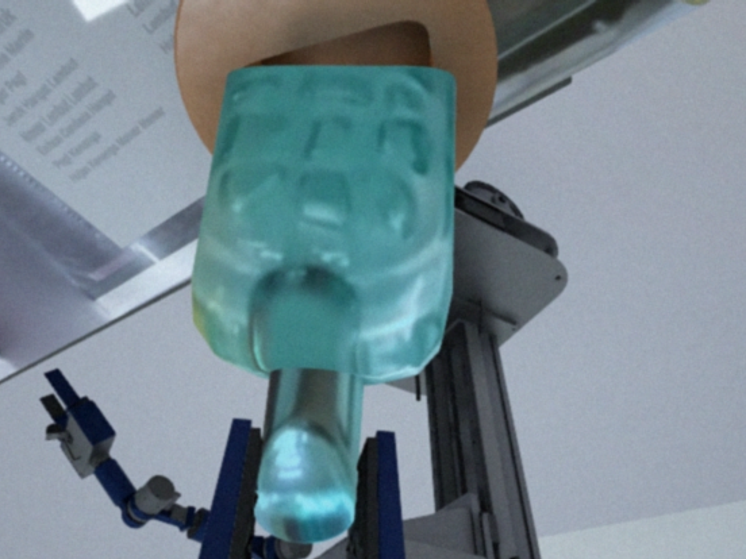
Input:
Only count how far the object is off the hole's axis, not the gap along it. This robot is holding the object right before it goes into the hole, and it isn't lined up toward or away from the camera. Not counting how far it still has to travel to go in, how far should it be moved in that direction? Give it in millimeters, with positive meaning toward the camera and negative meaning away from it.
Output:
-9 mm

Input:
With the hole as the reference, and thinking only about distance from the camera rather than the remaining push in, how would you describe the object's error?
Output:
Closer to the camera than the target

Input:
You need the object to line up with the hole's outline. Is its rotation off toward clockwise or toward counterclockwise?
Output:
It's off toward clockwise.

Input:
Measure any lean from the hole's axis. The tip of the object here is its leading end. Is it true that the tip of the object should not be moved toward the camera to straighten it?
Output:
Yes

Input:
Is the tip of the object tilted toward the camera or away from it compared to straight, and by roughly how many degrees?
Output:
Toward the camera, 26°

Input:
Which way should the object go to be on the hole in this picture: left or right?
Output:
left

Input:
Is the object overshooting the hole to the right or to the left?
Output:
right
